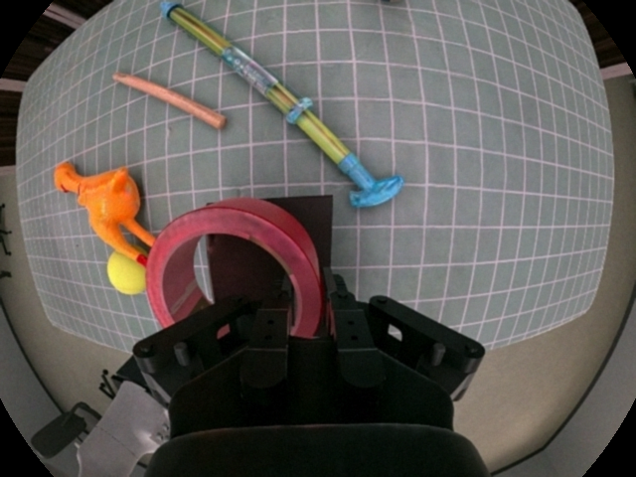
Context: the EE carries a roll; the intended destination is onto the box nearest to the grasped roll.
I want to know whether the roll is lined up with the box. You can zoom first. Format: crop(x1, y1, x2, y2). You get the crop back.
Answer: crop(120, 110, 410, 400)
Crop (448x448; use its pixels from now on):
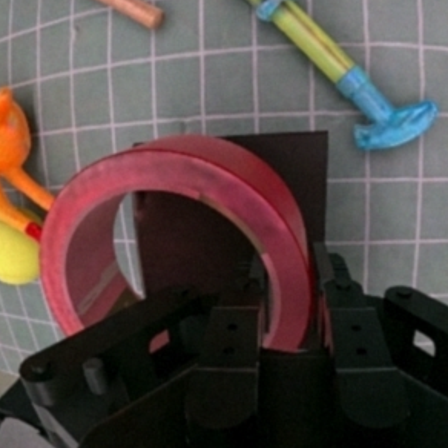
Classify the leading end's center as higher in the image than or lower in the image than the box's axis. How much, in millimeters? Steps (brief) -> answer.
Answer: Leading end at [191, 250], box at [223, 252]
Gap along the axis ≈ 13.3 mm
Pushed straight on, it lands at [200, 240]
Its miss has a component of 11.9 px toward the top of the picture
Scale that way ≈ 1.91 px/mm
Offset = 11.9 / 1.91 = 6.2 mm
Final answer: 6.2 mm higher
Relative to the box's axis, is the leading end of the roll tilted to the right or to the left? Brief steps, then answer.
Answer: Leading end at [191, 250]
30 mm back along its center line: [175, 281]
If it were straight, that would be at [167, 278]
The difference has a component of 7.0 px to the right
At about 2.34 px/mm, that's 7.0 / 2.34 = 3.0 mm
Its back end leans asin(3.0 / 30) = 6° that way, so its leading end points to the left
Final answer: left
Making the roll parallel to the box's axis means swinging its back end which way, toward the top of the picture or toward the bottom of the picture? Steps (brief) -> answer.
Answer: Leading end at [191, 250]
30 mm back along its center line: [175, 281]
If it were straight, that would be at [167, 278]
The difference has a component of 2.8 px toward the bottom of the picture
At about 2.33 px/mm, that's 2.8 / 2.33 = 1.2 mm
Its back end leans asin(1.2 / 30) = 2° that way, so its leading end points toward the top of the picture
Final answer: up
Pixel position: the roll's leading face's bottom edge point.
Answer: [204, 342]
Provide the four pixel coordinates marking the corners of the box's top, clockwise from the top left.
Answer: [125, 135], [329, 135], [320, 353], [149, 338]
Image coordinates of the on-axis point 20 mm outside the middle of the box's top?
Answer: [213, 269]
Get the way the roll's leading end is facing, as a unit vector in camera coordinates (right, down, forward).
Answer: [-0.06, -0.28, 0.96]
